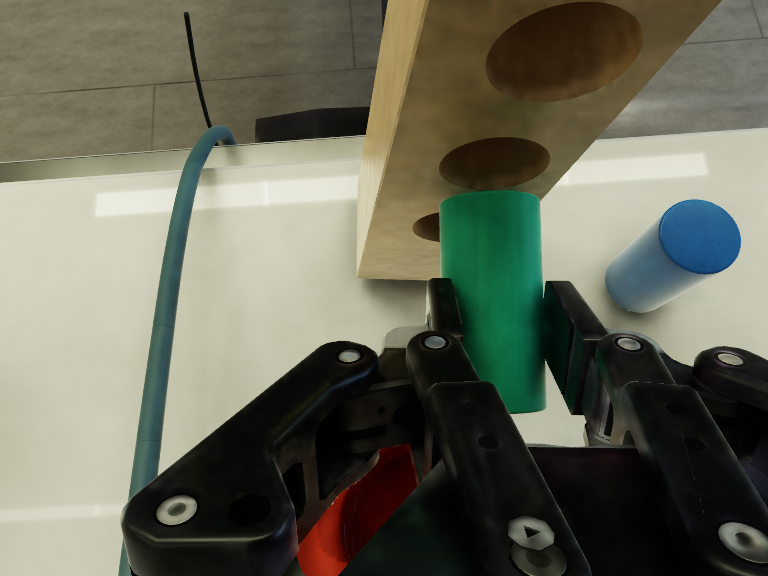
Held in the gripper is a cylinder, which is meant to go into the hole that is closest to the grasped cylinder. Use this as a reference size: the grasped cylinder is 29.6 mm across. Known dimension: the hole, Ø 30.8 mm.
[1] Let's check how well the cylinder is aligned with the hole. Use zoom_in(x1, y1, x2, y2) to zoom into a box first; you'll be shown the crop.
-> zoom_in(390, 70, 760, 440)
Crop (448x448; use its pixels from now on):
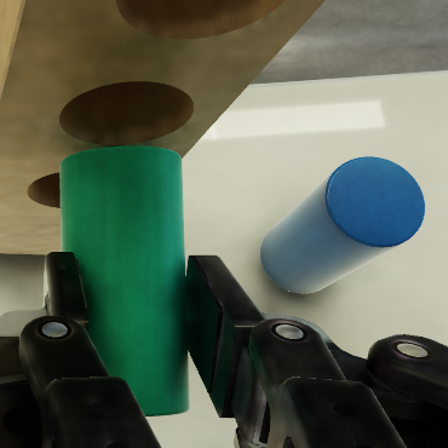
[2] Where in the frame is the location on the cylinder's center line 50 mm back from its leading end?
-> (124, 364)
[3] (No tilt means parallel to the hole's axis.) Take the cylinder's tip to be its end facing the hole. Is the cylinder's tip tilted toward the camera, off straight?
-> Yes.
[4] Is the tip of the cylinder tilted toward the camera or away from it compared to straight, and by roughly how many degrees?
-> Toward the camera, 10.5°
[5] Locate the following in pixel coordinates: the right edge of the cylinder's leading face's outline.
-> (181, 157)
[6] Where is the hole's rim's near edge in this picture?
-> (123, 82)
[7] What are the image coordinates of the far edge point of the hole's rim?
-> (126, 144)
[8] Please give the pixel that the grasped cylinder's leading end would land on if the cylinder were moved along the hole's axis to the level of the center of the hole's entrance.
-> (118, 138)
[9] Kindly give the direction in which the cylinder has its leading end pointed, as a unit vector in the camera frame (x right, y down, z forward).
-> [-0.01, -1.00, 0.09]
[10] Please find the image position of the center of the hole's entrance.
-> (125, 116)
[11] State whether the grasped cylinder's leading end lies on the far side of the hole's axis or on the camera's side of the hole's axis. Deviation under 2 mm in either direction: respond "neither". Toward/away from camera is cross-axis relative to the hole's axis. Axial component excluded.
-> Far side
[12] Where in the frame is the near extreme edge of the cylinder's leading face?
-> (118, 145)
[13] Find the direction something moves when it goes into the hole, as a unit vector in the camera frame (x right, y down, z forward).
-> [0.00, -0.96, 0.28]
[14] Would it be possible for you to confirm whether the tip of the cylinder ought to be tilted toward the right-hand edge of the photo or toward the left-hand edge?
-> It ought to be tilted toward the left-hand edge.
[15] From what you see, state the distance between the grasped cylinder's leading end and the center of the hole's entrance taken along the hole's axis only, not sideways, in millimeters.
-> 5.9 mm
